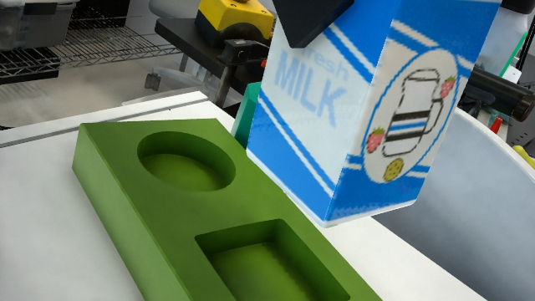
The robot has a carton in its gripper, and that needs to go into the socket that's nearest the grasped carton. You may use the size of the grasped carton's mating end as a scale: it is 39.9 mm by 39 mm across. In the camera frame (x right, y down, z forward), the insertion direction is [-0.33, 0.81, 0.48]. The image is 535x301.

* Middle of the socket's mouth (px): (272, 267)
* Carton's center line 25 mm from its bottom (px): (352, 107)
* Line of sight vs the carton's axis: 60.6 degrees
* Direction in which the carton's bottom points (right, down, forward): [-0.22, 0.86, 0.47]
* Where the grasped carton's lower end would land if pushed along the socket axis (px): (288, 262)

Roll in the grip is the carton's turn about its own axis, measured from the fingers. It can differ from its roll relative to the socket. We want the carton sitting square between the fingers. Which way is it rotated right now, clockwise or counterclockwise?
Right now it's rotated clockwise, by 1.8°.

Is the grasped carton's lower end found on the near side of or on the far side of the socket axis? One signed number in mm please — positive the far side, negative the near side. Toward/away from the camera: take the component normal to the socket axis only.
+5.7

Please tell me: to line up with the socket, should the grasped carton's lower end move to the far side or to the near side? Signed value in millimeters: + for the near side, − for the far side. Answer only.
+5.7

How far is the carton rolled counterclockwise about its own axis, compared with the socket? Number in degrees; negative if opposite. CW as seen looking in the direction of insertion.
-1.6

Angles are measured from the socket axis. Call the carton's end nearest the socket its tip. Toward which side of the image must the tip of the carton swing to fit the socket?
Left

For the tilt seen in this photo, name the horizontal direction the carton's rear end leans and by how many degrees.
Left, 6.9°
